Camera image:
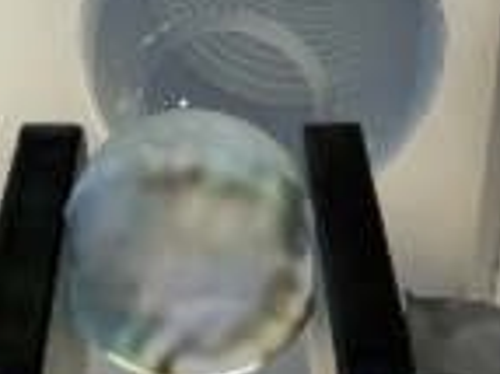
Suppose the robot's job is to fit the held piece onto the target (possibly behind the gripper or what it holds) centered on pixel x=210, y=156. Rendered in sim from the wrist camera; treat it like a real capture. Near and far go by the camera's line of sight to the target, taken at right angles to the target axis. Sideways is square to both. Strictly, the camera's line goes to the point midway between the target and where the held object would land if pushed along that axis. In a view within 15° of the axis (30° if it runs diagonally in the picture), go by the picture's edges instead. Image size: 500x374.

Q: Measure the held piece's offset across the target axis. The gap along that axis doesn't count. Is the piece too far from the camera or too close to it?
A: Too far from the camera, by 2.1 mm.

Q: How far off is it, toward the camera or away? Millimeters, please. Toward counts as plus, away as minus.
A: -2.1 mm

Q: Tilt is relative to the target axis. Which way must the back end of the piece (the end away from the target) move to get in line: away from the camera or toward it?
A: Away from the camera

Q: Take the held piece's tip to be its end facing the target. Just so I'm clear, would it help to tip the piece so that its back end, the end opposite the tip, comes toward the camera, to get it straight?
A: No

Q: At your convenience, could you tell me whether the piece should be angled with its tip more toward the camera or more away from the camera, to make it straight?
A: Toward

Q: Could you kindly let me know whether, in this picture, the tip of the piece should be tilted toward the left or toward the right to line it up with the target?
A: The tip should be tilted toward the right.

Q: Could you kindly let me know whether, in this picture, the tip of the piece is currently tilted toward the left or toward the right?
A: The tip is tilted toward the left.

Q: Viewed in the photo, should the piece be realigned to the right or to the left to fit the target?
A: Left

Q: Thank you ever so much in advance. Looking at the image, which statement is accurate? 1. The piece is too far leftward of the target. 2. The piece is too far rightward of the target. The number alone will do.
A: 2

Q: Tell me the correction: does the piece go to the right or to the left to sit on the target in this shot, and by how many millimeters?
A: To the left, 0.9 millimeters
